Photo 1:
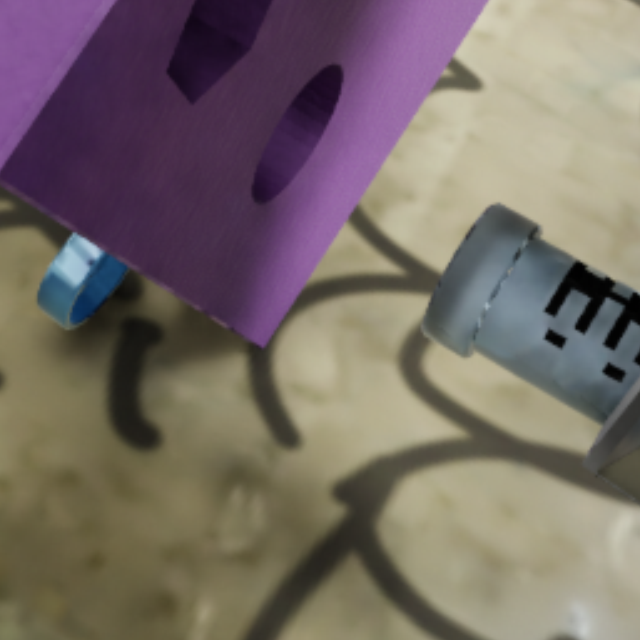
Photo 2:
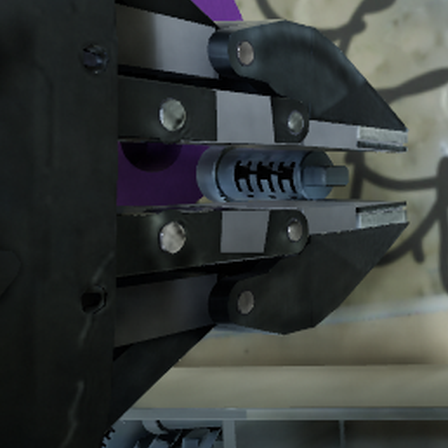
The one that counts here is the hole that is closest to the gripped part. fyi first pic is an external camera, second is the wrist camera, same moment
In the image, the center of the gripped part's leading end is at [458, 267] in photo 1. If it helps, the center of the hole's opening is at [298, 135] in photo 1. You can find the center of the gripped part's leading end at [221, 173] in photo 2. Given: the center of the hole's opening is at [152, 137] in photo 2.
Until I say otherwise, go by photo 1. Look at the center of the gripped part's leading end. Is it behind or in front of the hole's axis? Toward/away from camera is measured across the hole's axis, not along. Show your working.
Photo 1: leading end at [458, 267], hole at [298, 135]
Photo 2: leading end at [221, 173], hole at [152, 137]
Let g be the gap along the axis, d the offset away from photo 1's camera, and s the offset downward in photo 1
s ≈ 3.1 mm
In photo 1 it looks 19.7 mm out along the axis: 0.96 g + 0.28 d = 19.7
In photo 2 it looks 8.3 mm across the axis (down is positive): -0.66 d + 0.75 s = 8.3
Solving: g = 23.2 mm, d = -9.1 mm
So: In front
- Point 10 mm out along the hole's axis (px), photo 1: [376, 181]
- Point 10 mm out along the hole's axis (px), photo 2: [188, 138]
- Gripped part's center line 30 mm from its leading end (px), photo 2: [333, 176]
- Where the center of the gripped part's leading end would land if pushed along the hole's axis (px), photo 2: [135, 171]
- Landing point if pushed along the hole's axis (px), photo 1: [262, 147]

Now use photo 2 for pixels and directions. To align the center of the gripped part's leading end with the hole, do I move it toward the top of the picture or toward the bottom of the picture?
Up

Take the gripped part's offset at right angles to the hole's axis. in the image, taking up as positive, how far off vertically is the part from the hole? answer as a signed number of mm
-8.4 mm

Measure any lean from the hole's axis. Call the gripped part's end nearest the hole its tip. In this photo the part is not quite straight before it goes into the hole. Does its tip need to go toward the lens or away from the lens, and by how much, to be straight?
Toward the lens, 2°

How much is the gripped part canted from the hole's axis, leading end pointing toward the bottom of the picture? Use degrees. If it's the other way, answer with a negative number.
0

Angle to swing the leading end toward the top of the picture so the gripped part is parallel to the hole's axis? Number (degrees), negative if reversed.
0
